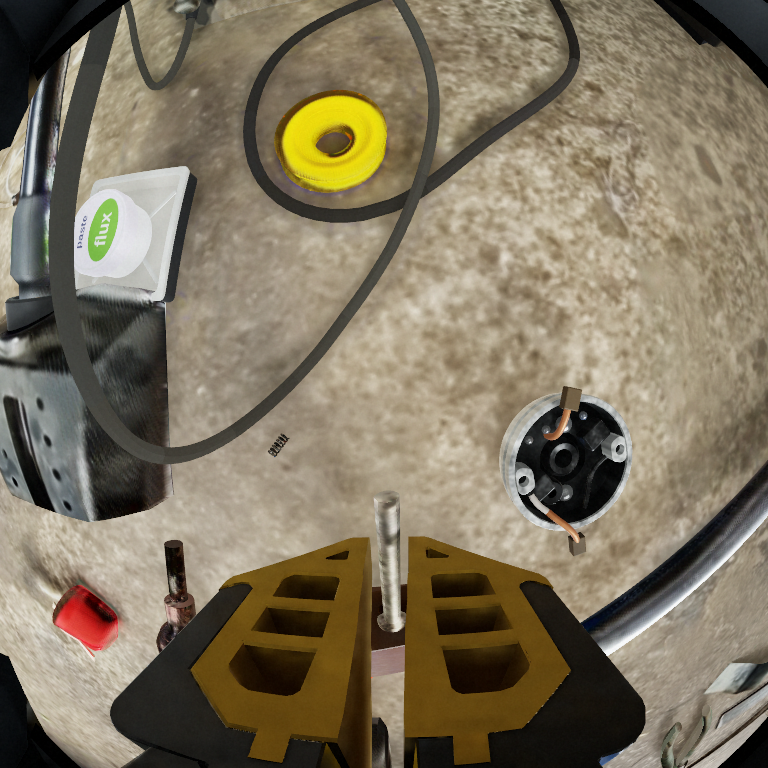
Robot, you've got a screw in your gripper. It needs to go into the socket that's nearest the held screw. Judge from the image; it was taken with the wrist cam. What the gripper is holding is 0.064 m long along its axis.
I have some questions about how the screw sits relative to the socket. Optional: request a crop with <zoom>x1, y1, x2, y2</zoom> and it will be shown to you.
<zoom>330, 580, 440, 690</zoom>
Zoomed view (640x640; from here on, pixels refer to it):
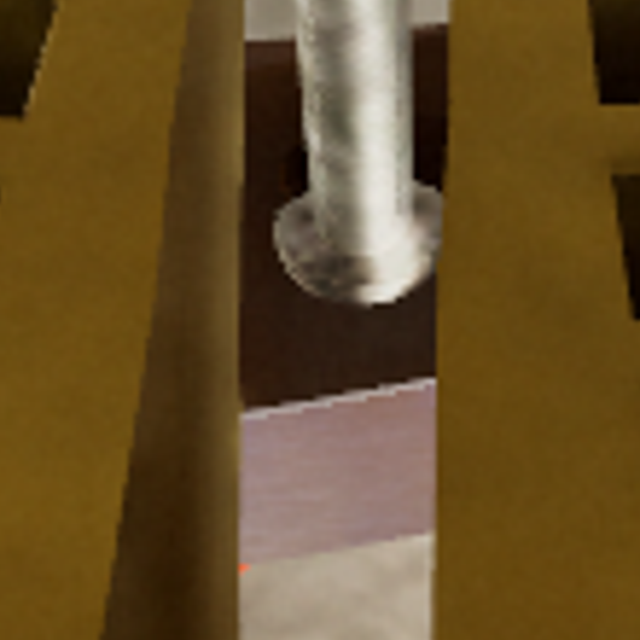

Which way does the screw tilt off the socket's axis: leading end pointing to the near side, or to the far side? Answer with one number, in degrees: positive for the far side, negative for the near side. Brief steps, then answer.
If it were straight, the screw would be seen about 22° from end-on
It's seen about 23° from end-on
Its rear end leans 23 - 22 = 1° to the far side, so its leading end points to the near side
Answer: -1

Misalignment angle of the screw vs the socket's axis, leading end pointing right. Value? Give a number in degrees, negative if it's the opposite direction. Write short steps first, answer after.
Leading end at (366, 250)
20 mm back along its center line: (358, 95)
If it were straight, that would be at (350, 105)
The difference has a component of 9.1 px right
At about 20.48 px/mm, that's 9.1 / 20.48 = 0.4 mm
Its rear end leans asin(0.4 / 20) = 1° that way, so its leading end points left
Answer: -1

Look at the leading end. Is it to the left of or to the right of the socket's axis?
left

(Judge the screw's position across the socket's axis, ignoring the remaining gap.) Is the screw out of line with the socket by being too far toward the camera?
Yes

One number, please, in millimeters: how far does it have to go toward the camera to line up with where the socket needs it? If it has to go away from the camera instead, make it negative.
-5.3 mm
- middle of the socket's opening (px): (392, 187)
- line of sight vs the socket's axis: 23 degrees
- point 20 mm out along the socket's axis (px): (381, 39)
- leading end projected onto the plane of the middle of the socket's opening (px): (368, 270)
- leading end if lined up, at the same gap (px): (390, 165)
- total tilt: 2 degrees
